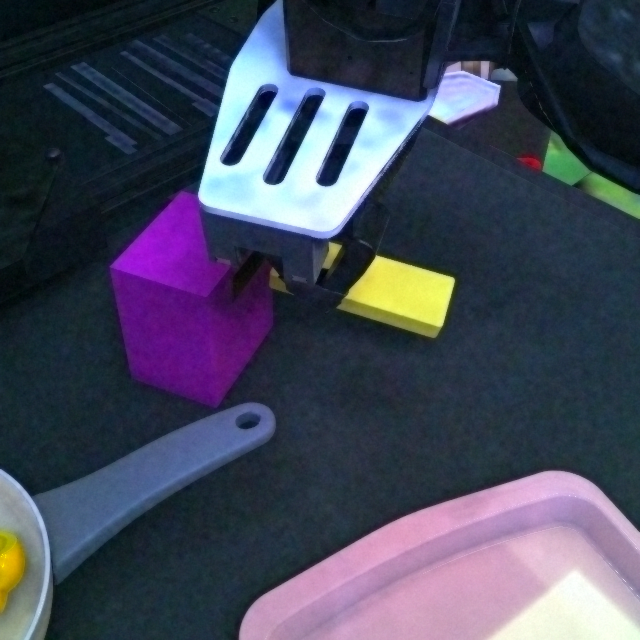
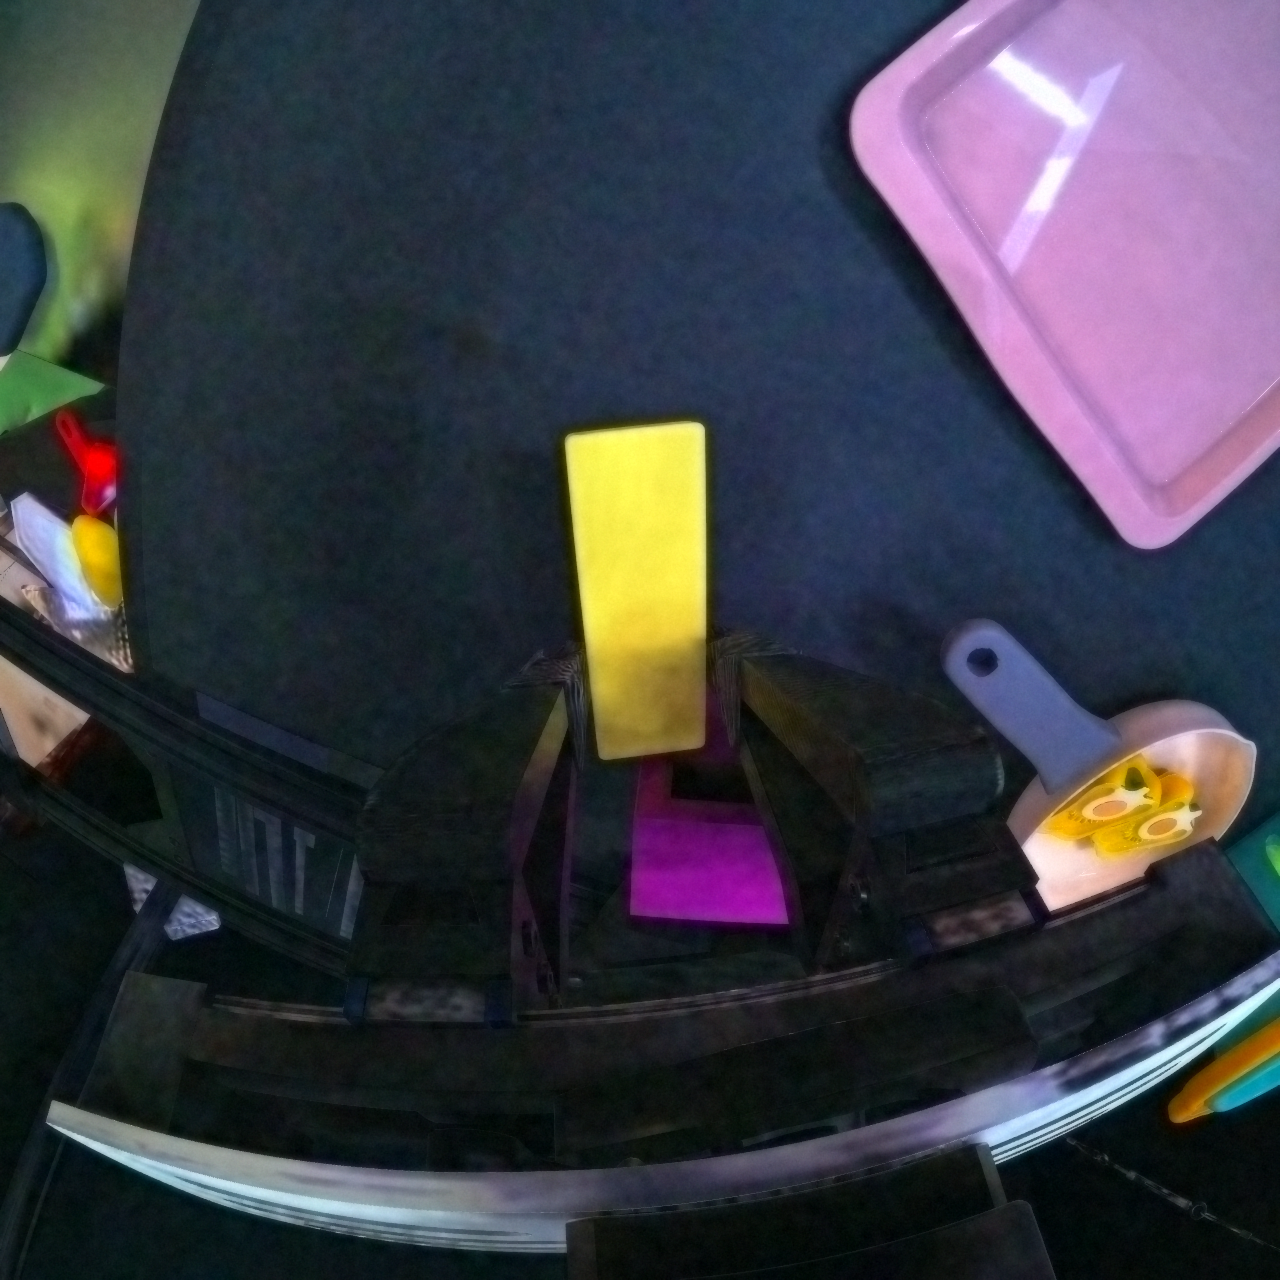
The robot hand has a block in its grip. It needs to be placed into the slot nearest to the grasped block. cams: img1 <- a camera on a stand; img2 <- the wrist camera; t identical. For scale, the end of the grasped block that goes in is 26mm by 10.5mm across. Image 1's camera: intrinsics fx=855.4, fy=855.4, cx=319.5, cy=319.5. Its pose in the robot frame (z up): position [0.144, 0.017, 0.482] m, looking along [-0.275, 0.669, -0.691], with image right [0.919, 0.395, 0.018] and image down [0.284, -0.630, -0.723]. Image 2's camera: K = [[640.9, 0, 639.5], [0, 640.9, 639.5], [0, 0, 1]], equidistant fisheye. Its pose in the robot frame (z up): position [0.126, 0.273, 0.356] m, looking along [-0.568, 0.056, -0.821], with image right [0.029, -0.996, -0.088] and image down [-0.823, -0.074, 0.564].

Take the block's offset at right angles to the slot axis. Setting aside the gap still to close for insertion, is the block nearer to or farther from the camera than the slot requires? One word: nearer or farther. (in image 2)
farther

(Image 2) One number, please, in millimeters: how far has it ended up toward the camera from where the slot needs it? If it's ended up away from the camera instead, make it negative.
-6.5 mm

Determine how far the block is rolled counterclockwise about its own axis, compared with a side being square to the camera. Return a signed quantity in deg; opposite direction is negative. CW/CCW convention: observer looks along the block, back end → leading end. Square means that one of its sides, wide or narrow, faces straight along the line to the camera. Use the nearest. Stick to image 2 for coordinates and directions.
6

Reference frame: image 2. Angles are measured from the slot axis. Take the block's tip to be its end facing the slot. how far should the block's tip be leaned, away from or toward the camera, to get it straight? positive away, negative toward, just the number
+5°

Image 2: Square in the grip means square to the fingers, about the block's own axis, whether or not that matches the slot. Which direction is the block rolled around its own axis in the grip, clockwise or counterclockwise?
counterclockwise

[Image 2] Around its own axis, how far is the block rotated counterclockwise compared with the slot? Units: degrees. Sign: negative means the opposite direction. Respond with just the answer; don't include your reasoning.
12

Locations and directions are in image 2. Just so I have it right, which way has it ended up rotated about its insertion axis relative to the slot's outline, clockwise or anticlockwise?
Anticlockwise

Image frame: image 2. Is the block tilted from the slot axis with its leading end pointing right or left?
right

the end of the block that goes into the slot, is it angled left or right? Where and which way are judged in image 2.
right
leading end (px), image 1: (278, 258)
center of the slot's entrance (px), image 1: (248, 269)
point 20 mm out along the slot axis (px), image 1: (292, 282)
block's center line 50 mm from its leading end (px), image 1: (387, 290)
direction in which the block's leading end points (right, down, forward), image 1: [-0.95, -0.29, 0.14]
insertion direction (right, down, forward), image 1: [-0.92, -0.28, 0.27]
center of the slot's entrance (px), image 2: (729, 783)
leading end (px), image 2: (649, 743)
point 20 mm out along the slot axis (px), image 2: (740, 721)
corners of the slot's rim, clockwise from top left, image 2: (673, 761), (783, 768), (787, 805), (670, 798)
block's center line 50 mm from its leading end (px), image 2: (638, 551)
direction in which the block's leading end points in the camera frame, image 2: [0.06, 0.88, 0.48]
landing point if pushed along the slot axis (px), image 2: (649, 755)
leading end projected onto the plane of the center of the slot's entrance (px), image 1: (269, 255)
